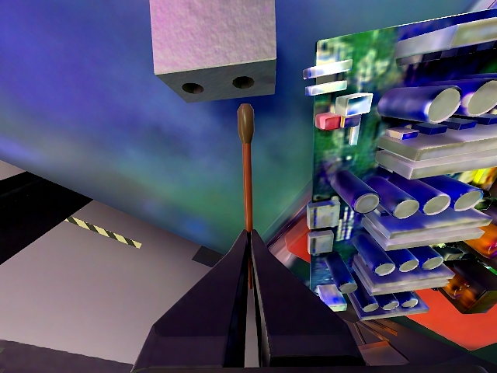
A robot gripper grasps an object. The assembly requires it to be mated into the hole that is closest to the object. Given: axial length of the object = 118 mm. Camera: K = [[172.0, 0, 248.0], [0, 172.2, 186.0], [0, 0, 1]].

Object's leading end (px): x=245, y=104
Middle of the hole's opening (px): x=243, y=82
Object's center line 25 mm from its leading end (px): x=246, y=152
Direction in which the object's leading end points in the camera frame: [-0.03, -0.97, -0.25]
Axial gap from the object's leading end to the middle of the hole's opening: 12.4 mm
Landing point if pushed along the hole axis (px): x=244, y=80

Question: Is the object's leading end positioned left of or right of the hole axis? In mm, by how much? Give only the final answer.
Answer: 0.6 mm right

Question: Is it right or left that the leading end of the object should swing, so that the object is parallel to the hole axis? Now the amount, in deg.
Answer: 0.6° left

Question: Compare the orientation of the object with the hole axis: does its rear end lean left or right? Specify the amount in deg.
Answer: 0.6° left

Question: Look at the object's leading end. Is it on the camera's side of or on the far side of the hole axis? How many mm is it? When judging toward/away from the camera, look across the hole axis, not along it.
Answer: 2.4 mm to the camera's side

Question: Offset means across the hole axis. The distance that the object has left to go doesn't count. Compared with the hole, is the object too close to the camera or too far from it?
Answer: Too close

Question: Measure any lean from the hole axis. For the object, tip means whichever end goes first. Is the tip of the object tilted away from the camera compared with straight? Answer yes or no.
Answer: no
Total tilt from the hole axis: 11.7°
